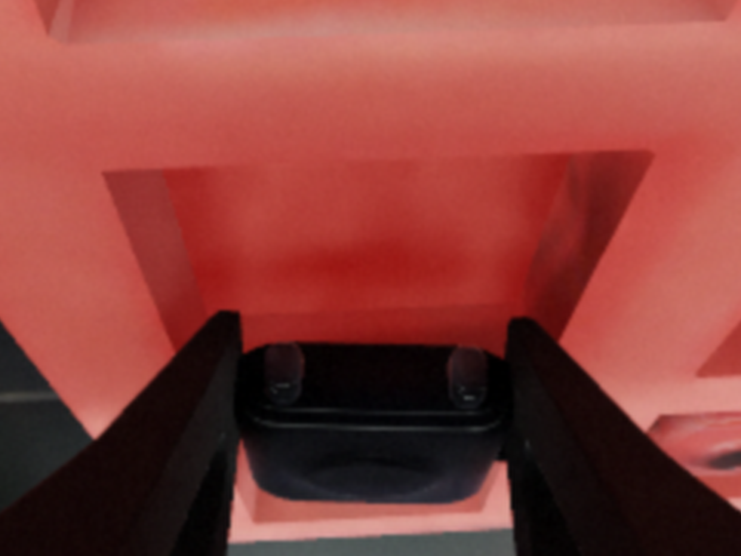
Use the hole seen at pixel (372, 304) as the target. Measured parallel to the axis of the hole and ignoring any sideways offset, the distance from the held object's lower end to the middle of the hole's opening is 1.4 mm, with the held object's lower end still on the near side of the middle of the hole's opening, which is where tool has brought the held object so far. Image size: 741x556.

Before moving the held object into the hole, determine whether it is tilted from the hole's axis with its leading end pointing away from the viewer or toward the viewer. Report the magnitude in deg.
1° away
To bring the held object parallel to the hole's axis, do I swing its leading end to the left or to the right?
Left
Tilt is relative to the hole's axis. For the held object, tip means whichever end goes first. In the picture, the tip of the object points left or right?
right
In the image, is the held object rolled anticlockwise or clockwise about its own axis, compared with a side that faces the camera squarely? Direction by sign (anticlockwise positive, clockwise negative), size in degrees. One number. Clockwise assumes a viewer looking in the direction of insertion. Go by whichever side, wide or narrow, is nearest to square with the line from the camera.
-1
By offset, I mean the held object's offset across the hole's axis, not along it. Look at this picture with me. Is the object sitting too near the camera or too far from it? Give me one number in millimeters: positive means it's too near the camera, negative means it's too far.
-28 mm
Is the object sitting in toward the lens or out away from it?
out
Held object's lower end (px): [370, 399]
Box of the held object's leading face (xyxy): [231, 335, 519, 447]
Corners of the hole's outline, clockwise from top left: [95, 165], [659, 144], [538, 386], [194, 403]
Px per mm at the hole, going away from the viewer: 3.7
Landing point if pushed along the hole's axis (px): [370, 388]
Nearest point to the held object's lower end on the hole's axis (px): [373, 316]
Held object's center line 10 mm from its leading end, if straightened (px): [375, 477]
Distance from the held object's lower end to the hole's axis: 0.028 m
